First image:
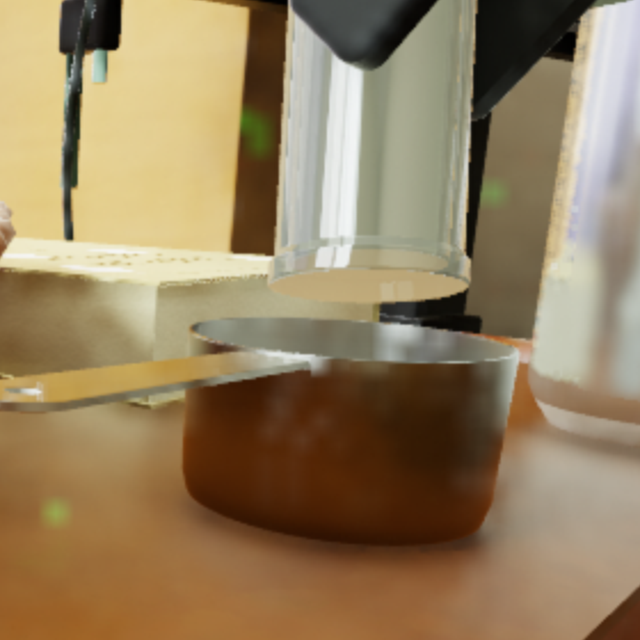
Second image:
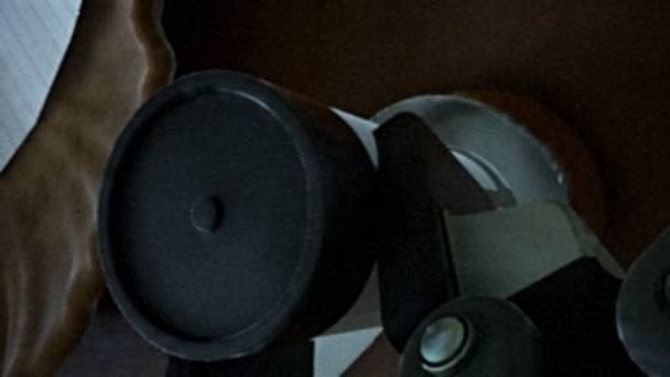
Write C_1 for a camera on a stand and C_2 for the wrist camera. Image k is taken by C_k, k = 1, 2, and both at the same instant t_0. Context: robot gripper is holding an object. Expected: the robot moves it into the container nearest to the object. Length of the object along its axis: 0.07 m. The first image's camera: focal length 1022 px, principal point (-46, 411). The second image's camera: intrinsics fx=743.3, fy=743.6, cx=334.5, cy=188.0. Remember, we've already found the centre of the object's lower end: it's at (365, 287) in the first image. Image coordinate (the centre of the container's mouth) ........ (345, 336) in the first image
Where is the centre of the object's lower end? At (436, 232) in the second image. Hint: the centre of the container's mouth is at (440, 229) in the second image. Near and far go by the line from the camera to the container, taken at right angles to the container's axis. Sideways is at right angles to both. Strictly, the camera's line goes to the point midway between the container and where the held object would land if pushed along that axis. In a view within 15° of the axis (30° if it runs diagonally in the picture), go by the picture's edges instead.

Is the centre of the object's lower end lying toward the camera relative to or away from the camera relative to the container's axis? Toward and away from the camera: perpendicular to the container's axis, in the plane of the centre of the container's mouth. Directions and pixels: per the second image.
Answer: Toward

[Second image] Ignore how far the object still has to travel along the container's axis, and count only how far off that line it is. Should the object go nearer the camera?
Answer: No

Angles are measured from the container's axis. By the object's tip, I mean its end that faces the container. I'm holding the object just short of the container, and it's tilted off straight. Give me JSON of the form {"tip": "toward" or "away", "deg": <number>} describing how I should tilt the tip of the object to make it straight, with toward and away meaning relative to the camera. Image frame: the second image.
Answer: {"tip": "toward", "deg": 10}

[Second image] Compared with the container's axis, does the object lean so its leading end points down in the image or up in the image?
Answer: Down

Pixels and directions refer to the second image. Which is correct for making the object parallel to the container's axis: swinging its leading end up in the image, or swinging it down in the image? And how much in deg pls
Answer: 12° up
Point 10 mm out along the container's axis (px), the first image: (351, 280)
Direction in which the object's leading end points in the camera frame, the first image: [-0.07, 1.00, -0.05]
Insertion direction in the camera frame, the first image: [-0.03, 0.98, 0.22]
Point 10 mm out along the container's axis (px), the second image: (418, 241)
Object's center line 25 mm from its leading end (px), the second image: (379, 228)
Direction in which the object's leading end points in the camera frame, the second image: [0.49, 0.08, 0.87]
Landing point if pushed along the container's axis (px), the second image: (454, 222)
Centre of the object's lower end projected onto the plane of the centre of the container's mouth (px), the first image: (359, 336)
